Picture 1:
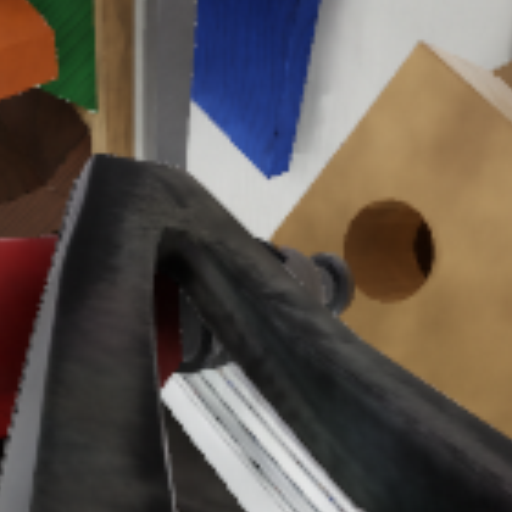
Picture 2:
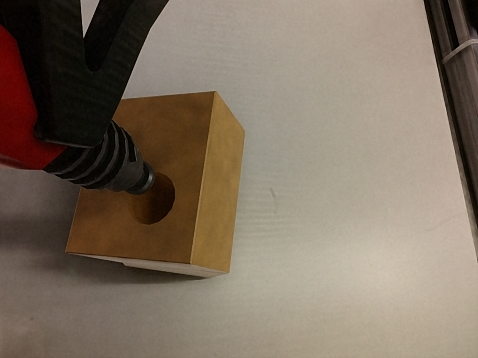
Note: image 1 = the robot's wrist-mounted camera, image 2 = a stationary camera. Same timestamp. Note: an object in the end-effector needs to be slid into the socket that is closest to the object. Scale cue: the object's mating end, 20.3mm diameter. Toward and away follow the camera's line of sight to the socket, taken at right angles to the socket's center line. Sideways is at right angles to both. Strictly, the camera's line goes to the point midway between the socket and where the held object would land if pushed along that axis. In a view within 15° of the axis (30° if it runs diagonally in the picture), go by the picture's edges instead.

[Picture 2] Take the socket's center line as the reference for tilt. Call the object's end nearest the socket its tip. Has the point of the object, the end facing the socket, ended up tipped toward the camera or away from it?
Away from it
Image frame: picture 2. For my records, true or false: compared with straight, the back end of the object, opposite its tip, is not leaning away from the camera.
True
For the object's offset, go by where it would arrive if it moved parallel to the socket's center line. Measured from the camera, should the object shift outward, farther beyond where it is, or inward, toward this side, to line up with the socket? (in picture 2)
Outward
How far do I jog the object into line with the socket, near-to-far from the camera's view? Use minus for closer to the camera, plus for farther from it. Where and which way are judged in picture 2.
+4.6 mm
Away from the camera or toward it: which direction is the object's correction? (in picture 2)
Away from the camera.
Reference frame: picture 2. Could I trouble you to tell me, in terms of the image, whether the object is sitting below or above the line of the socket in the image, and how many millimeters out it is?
Above, 4.3 mm
